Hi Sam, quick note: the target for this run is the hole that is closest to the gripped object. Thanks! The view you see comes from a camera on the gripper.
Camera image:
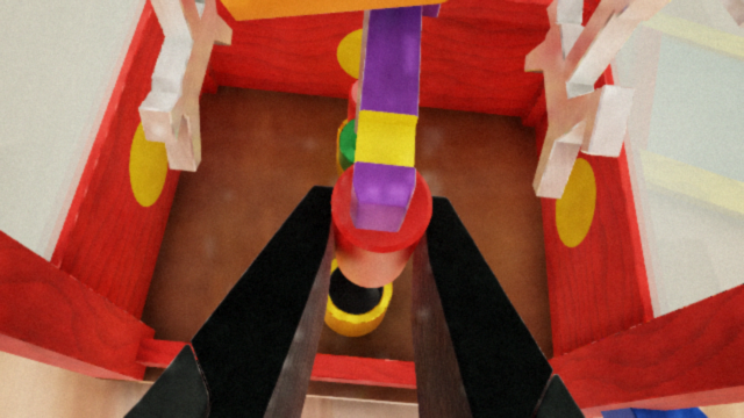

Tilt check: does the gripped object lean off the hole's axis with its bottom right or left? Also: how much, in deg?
0°
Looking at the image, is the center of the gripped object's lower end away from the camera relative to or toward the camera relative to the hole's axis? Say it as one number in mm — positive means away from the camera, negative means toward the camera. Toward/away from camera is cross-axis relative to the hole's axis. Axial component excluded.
-4.3
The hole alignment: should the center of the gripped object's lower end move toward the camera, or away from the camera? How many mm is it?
Away, 4.3 mm
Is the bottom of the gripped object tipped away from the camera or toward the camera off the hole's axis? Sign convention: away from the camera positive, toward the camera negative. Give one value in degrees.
+8
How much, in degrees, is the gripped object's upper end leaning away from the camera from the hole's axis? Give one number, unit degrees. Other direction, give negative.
-8
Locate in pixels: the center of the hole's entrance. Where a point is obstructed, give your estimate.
(355, 286)
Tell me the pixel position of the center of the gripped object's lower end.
(371, 252)
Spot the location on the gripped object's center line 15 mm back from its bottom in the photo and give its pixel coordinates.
(375, 233)
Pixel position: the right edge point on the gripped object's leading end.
(406, 259)
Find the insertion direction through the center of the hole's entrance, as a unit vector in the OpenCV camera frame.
[-0.07, 0.43, 0.90]
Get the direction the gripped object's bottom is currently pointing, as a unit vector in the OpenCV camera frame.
[-0.05, 0.30, 0.95]
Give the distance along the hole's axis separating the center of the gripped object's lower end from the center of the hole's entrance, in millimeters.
38.7 mm
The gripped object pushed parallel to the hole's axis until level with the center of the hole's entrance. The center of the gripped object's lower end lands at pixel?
(360, 303)
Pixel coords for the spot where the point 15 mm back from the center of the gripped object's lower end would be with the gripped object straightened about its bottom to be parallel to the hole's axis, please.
(377, 222)
